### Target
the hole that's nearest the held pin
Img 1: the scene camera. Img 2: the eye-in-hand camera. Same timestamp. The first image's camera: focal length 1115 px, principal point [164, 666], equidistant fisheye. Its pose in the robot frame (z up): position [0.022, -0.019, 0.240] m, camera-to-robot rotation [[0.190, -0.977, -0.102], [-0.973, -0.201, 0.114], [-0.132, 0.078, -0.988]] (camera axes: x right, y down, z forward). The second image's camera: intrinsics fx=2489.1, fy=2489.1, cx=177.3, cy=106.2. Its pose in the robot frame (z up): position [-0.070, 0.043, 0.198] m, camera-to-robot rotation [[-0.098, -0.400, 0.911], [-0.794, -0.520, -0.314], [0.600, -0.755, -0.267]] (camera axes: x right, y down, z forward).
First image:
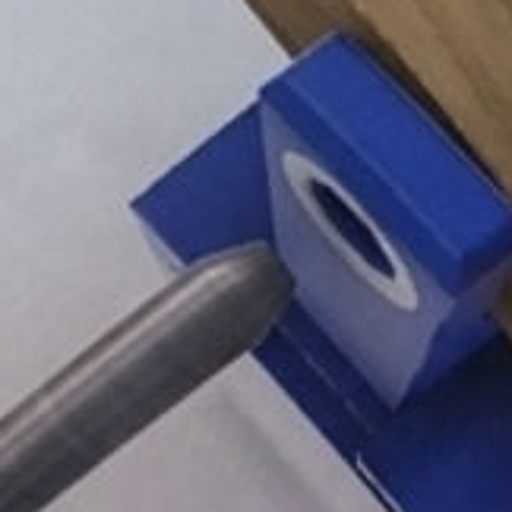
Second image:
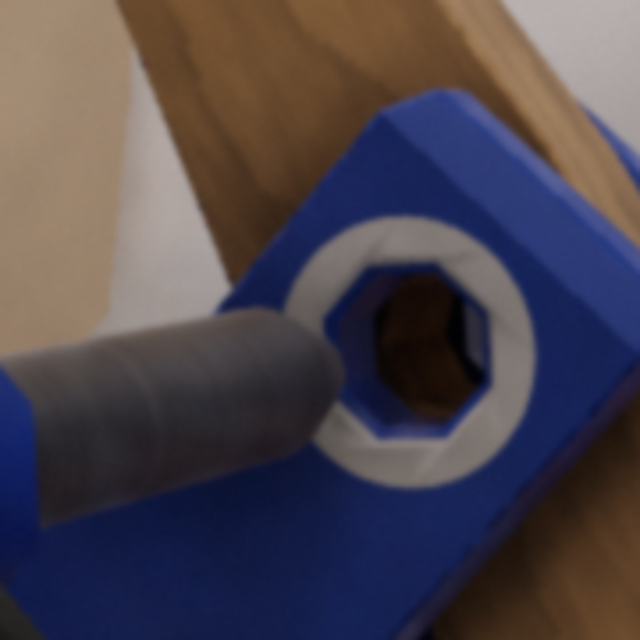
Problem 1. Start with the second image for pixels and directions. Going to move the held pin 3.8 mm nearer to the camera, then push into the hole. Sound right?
Not yet. Tilt the held pin's tail end 8° nearer to the camera, pivoting on its leading end. Then make that move, and slide it straight in.
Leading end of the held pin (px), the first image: [282, 261]
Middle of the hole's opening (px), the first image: [350, 230]
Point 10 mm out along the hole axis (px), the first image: [248, 313]
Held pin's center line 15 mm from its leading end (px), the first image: [130, 377]
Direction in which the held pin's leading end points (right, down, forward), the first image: [0.78, -0.56, -0.28]
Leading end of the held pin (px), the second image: [309, 372]
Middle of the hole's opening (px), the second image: [405, 351]
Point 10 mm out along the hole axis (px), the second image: [337, 367]
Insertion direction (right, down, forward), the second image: [0.43, 0.01, 0.90]
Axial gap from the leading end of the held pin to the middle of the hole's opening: 5.0 mm
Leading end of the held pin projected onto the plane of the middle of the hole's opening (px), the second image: [343, 364]
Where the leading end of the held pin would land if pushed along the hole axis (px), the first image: [330, 222]
